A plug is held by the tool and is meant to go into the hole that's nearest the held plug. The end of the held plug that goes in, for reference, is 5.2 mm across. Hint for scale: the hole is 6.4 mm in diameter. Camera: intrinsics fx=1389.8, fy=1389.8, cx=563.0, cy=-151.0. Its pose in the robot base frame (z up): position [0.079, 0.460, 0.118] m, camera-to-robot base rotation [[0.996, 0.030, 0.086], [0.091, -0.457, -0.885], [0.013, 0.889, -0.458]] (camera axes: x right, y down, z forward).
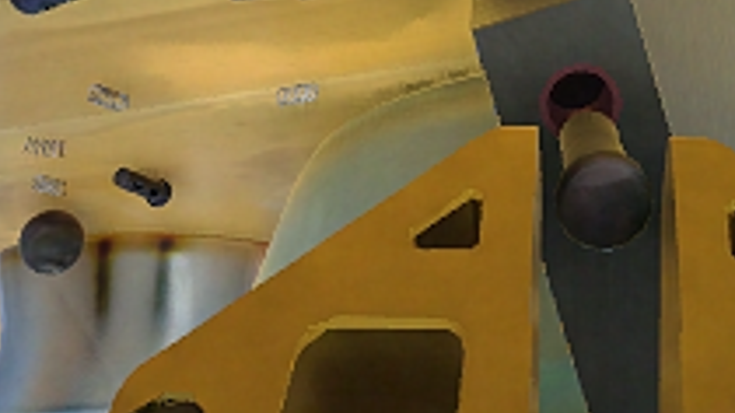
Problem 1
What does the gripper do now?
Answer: It's lined up and straight, so push it straight in.
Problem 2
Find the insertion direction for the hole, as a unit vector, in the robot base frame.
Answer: [0.03, -0.86, -0.52]
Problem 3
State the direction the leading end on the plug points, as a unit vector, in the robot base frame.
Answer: [0.03, -0.84, -0.53]
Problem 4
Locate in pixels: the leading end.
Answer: (588, 138)
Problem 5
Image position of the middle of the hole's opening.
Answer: (580, 104)
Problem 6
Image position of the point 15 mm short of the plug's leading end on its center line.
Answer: (603, 196)
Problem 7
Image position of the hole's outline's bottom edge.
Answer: (580, 137)
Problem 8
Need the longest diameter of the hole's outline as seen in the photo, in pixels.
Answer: 67 px
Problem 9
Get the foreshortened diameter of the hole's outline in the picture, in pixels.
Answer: 65 px
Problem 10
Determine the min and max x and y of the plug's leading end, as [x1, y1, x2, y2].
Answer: [559, 109, 617, 167]
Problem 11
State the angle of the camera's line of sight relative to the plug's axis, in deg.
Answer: 17°
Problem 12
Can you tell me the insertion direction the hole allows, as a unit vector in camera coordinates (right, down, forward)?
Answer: [-0.05, -0.07, 1.00]
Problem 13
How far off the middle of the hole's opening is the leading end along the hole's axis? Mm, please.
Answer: Can't tell exactly when looking along the axis: probably 10 to 25 mm. A look from the side would settle it.
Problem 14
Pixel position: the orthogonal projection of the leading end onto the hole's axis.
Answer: (590, 140)
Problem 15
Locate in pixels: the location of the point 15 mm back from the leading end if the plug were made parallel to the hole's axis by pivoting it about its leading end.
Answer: (602, 192)
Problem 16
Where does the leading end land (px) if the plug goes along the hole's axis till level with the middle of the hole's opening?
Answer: (578, 102)
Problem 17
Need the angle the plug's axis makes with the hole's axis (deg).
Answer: 1°
